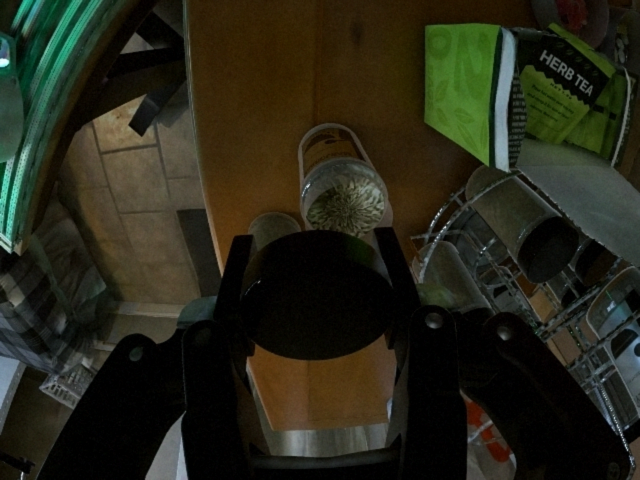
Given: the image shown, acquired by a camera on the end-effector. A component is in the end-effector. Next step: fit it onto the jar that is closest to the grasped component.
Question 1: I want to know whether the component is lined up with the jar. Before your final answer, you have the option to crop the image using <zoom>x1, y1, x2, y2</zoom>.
<zoom>90, 70, 410, 390</zoom>
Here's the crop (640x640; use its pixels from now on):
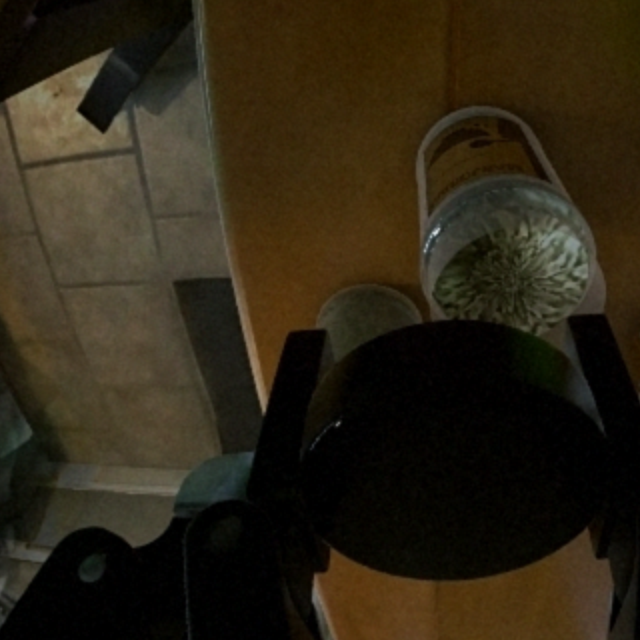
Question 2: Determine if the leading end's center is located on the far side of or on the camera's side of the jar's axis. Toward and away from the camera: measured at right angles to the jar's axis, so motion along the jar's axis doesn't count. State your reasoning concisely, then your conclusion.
Leading end at (451, 438), jar at (512, 280)
Gap along the axis ≈ 56.4 mm
Pushed straight on, it lands at (435, 255)
Its miss has a component of 38.5 px towards the camera
Scale that way ≈ 3.67 px/mm
Offset = 38.5 / 3.67 = 10.5 mm
Answer: camera's side
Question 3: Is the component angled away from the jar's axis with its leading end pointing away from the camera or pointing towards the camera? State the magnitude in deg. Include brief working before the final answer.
If it were straight, the component would be seen about 47° from end-on
It's seen about 46° from end-on
Its back end leans 47 - 46 = 1° towards the camera, so its leading end points away from the camera
Answer: away, 1 degree
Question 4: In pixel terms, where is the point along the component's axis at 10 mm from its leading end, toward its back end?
(456, 489)
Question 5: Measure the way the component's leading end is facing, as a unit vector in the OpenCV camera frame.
[-0.07, -0.59, 0.80]
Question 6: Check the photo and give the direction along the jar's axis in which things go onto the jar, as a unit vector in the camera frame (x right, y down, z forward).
[-0.07, -0.61, 0.79]
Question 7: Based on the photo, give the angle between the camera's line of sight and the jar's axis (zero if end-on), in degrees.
33 degrees
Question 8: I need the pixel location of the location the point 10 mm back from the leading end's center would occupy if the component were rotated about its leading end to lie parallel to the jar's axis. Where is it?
(456, 490)
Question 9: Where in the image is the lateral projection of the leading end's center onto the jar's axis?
(561, 462)
